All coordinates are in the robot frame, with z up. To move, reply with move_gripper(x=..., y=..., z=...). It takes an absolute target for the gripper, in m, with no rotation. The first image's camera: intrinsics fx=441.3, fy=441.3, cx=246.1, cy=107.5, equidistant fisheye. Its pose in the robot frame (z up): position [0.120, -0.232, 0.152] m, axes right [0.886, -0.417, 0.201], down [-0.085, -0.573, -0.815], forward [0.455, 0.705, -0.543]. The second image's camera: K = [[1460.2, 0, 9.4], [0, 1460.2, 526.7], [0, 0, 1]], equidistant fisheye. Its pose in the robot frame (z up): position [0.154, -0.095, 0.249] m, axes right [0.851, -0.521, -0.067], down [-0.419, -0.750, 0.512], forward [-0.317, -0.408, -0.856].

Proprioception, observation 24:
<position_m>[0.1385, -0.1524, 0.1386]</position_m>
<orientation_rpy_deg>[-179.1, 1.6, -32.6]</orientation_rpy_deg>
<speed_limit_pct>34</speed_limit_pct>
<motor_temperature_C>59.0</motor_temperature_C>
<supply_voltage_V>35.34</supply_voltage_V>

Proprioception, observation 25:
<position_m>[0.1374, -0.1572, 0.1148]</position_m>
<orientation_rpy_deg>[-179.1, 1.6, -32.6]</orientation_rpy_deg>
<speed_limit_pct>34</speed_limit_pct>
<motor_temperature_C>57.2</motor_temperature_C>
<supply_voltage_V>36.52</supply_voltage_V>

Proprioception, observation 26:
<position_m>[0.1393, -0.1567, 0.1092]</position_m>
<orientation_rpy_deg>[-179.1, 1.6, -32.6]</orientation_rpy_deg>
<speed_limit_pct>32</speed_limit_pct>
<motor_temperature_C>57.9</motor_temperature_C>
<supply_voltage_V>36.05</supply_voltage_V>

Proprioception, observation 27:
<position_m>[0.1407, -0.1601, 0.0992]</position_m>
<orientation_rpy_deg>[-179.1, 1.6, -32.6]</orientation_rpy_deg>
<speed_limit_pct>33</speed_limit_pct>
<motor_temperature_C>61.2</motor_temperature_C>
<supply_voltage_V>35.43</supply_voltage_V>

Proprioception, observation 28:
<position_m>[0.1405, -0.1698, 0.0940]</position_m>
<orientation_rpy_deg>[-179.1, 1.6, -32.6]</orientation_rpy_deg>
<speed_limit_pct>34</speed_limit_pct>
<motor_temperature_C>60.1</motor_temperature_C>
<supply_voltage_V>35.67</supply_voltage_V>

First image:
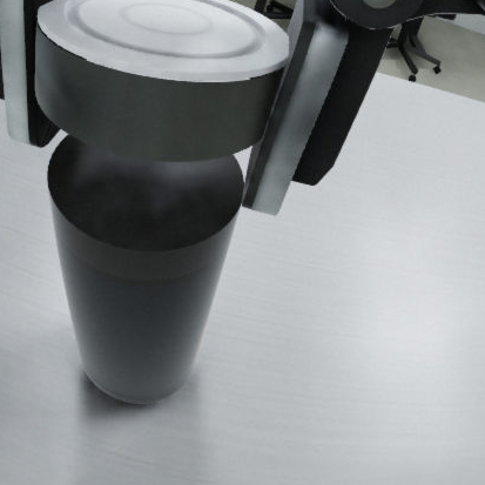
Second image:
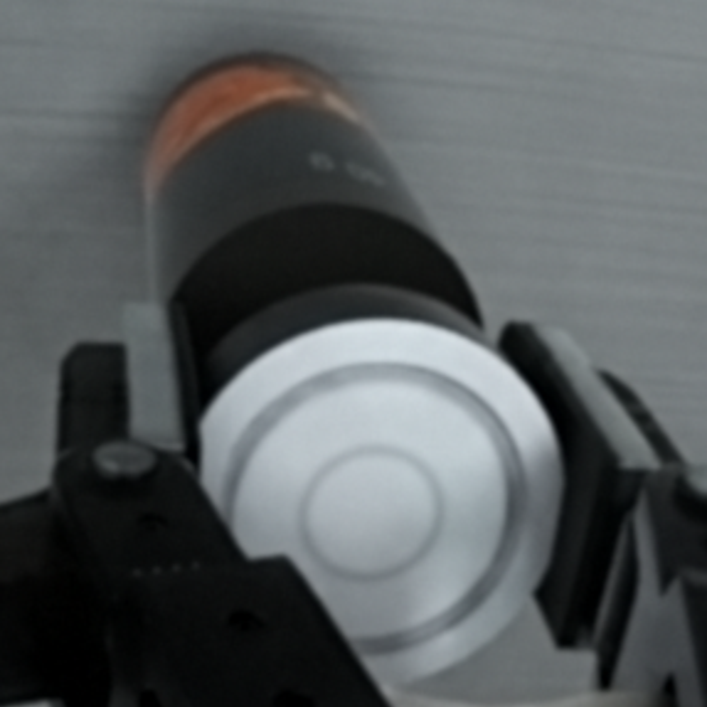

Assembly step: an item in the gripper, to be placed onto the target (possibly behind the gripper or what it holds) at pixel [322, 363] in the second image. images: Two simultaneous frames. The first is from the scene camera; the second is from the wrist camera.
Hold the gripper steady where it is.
move_gripper(x=0.1405, y=-0.1698, z=0.0940)
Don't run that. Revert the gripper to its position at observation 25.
move_gripper(x=0.1374, y=-0.1572, z=0.1148)
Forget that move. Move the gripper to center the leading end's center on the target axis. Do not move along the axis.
move_gripper(x=0.1410, y=-0.1673, z=0.0940)
